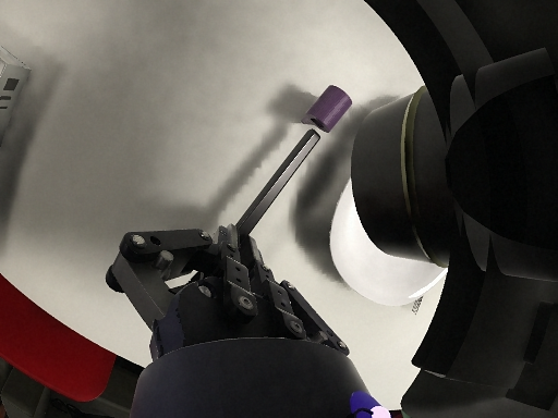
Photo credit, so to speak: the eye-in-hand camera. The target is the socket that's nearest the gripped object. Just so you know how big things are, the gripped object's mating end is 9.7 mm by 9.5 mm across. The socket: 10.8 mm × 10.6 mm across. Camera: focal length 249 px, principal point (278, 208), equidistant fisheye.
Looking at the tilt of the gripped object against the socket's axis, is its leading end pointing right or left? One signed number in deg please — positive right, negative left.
-1
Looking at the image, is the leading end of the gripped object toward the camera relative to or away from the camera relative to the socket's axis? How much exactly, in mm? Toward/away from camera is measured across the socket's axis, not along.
Can't tell exactly from this view: probably between 5 mm toward and 10 mm away. I'd look again from closer, or from another side.
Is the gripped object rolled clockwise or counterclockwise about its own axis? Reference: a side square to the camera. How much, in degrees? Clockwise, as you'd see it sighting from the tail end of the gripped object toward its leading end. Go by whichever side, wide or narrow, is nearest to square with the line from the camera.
Unclear from this view: somewhere between 35° clockwise and 5° counterclockwise. A closer look or another angle would help.
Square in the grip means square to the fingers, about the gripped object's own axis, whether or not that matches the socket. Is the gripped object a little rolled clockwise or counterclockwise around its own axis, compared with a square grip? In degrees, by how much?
Can't tell exactly from this view: somewhere between 42° clockwise and 2° clockwise. I'd look again from closer, or from another side.
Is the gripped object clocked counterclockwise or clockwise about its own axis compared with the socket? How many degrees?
Hard to tell from this view: probably between 29° clockwise and 12° counterclockwise. I'd look again from closer, or from another side.
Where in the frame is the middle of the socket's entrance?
(317, 123)
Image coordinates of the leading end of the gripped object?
(316, 131)
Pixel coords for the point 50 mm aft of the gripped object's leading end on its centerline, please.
(276, 183)
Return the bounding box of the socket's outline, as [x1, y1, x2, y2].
[309, 118, 325, 128]
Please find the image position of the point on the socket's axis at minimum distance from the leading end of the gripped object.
(313, 127)
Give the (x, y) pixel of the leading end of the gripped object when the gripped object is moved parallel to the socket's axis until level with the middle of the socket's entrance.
(319, 127)
